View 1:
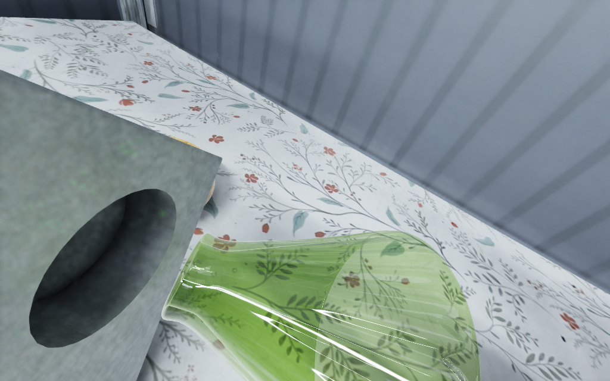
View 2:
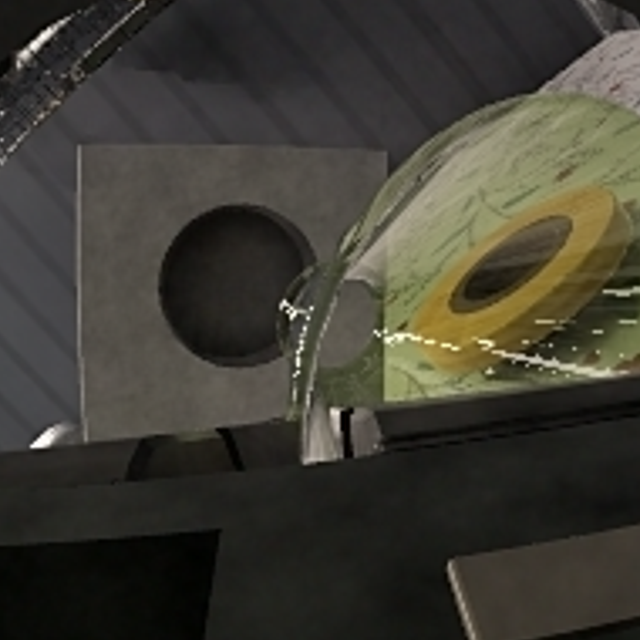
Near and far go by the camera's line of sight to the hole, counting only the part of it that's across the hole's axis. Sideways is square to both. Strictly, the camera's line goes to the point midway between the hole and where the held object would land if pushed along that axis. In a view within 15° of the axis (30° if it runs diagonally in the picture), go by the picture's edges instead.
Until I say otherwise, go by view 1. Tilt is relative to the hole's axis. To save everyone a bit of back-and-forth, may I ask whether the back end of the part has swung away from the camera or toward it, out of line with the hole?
Away

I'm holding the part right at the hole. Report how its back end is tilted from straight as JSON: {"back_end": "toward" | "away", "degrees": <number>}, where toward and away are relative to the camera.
{"back_end": "away", "degrees": 14}

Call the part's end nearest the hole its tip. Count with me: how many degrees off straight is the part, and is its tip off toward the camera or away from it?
14 degrees, toward the camera.

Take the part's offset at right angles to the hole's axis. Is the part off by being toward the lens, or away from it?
Away from the lens, 22.7 mm.

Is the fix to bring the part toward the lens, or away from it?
Toward the lens, 22.7 mm.
